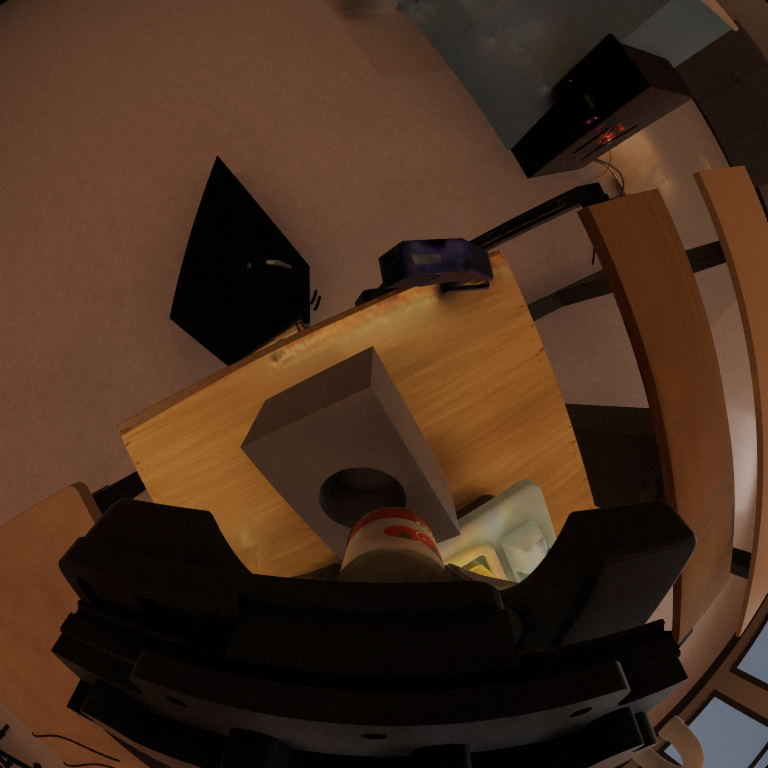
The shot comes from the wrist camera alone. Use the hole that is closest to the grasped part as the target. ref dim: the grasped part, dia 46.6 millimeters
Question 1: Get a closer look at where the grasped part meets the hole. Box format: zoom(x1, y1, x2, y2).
zoom(280, 420, 540, 680)
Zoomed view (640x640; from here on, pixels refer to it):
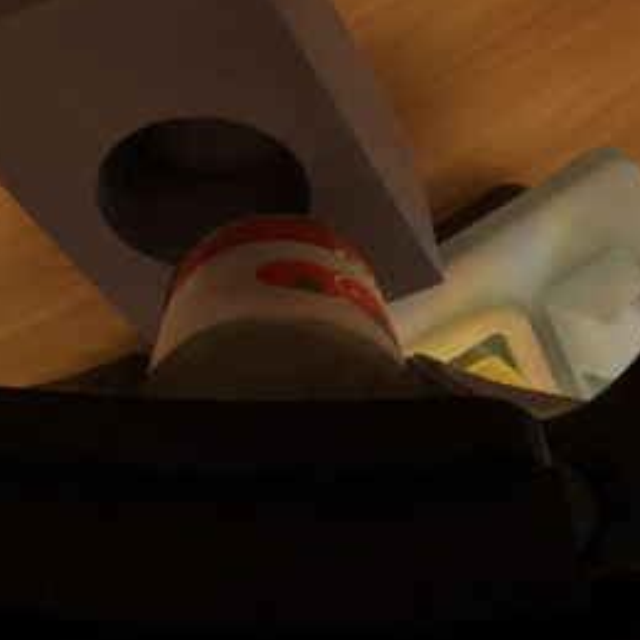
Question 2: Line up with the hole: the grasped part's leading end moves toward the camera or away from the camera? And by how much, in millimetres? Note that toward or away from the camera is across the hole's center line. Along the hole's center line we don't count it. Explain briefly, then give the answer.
Leading end at [275, 317], hole at [202, 199]
Gap along the axis ≈ 25.3 mm
Pushed straight in, it lands at [272, 232]
Its miss has a component of 32.2 px away from the camera
Scale that way ≈ 3.05 px/mm
Offset = 32.2 / 3.05 = 10.6 mm
So: Toward, 10.6 mm
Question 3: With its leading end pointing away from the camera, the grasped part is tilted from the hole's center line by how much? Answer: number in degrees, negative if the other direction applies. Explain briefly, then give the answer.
If it were straight, the grasped part would be seen about 52° from end-on
It's seen about 22° from end-on
Its back end leans 52 - 22 = 30° toward the camera, so its leading end points away from the camera
So: 30
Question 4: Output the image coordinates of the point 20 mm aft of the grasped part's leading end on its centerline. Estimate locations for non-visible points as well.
[276, 355]
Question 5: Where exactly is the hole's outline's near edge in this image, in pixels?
[200, 116]
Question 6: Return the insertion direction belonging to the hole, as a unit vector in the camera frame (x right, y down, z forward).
[-0.01, -0.44, 0.90]
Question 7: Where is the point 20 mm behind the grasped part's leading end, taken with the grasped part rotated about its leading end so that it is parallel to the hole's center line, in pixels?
[277, 394]
